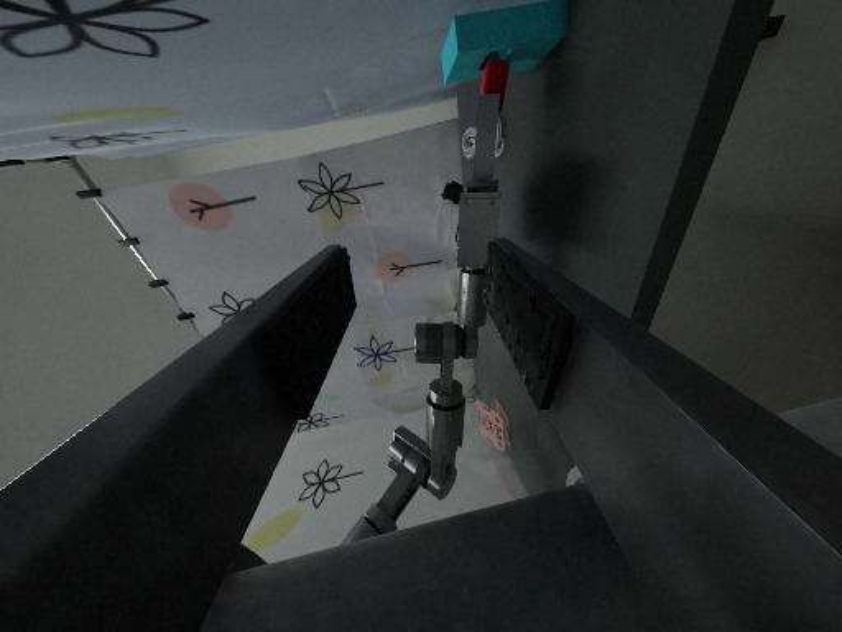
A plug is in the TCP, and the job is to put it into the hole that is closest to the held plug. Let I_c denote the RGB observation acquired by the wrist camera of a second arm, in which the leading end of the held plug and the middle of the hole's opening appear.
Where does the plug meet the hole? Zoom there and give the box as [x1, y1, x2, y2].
[390, 0, 560, 170]
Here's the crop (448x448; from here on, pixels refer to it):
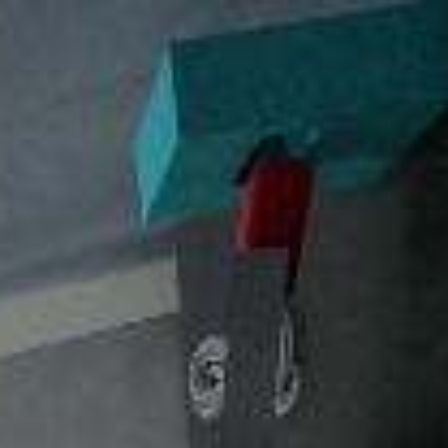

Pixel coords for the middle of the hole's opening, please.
(273, 158)

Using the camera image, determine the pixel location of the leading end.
(278, 175)

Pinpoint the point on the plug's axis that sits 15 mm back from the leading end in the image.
(272, 218)

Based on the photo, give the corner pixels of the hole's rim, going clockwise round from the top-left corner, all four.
(259, 137), (323, 126), (286, 177), (229, 187)

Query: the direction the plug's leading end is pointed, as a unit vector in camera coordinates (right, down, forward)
[0.08, -0.91, -0.41]

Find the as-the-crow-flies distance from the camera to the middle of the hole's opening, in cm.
43.2 cm

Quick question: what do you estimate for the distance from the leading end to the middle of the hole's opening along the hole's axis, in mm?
6

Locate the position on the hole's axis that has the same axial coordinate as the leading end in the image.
(275, 177)

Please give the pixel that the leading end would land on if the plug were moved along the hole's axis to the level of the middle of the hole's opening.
(277, 156)

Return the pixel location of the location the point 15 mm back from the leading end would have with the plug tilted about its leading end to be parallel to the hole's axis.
(281, 217)

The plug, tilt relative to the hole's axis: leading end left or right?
right

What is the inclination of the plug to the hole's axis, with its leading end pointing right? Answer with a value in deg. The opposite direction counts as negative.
15

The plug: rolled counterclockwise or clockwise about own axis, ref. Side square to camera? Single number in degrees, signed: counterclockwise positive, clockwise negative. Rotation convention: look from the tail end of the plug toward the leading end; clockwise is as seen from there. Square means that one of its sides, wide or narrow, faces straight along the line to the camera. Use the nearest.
-10

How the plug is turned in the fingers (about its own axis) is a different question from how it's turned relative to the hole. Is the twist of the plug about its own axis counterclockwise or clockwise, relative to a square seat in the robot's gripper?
clockwise

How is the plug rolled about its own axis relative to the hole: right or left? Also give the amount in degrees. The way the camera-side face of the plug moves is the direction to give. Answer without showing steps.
8° left

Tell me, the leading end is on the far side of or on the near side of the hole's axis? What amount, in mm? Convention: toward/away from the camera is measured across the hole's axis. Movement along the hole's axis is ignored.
Hard to tell from this view: somewhere between 10 mm to the near side and 8 mm to the far side. A closer look or another angle would help.
